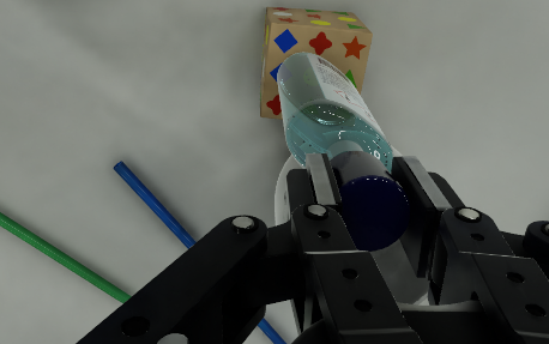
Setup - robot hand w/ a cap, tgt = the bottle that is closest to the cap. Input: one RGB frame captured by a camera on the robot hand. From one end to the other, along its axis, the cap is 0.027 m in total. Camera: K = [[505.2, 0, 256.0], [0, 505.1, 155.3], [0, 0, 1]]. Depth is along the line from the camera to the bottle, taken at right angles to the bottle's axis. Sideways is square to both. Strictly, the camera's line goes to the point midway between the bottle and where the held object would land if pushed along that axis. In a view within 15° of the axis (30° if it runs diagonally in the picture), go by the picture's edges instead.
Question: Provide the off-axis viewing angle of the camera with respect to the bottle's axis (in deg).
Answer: 26.9°

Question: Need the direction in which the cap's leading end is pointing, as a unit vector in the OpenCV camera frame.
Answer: [0.00, -0.30, 0.95]

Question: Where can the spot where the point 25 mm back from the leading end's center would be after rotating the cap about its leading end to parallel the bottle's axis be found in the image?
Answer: (368,222)

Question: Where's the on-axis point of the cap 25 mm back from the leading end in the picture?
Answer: (368,213)

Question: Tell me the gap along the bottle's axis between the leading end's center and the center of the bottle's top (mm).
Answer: 21 mm

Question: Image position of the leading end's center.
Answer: (353,183)

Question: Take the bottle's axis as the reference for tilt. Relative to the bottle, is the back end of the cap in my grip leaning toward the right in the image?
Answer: Yes

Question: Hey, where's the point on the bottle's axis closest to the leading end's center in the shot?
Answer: (354,185)

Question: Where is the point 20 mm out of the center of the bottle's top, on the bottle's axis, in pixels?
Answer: (354,183)

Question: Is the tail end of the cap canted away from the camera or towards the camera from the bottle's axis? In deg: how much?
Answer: Towards, 6.5°

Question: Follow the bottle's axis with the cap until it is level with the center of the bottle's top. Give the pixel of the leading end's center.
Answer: (343,157)

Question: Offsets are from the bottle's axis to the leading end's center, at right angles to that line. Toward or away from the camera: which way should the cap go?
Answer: Away from the camera

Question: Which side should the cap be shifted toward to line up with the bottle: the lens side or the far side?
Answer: the far side
